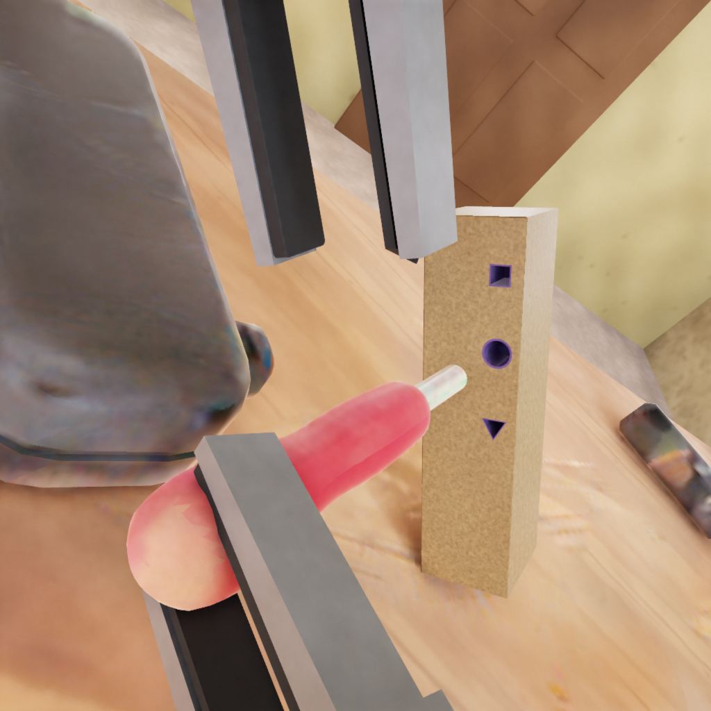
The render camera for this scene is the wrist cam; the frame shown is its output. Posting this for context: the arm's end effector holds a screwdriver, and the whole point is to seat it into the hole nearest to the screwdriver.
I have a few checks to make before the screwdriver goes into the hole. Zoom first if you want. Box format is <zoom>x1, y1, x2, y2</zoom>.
<zoom>380, 290, 510, 420</zoom>
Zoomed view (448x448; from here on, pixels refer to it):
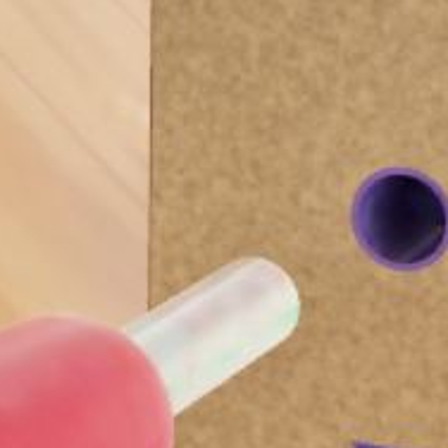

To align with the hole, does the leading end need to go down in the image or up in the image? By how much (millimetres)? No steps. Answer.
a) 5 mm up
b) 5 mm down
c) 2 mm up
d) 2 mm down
d

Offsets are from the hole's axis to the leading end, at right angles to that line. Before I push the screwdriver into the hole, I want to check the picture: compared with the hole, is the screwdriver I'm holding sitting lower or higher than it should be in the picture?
higher

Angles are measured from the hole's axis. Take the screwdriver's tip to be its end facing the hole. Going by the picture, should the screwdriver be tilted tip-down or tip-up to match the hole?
tip-up

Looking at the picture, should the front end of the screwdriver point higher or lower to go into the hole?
higher

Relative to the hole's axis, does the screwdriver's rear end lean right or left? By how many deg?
Left, 1°
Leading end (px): (257, 301)
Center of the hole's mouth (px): (401, 219)
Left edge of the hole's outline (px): (357, 212)
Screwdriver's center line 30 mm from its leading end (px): (94, 402)
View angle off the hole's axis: 24°
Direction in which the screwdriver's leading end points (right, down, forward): [0.52, -0.22, 0.83]
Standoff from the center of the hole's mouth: 35 mm
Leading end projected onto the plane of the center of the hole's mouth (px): (392, 199)
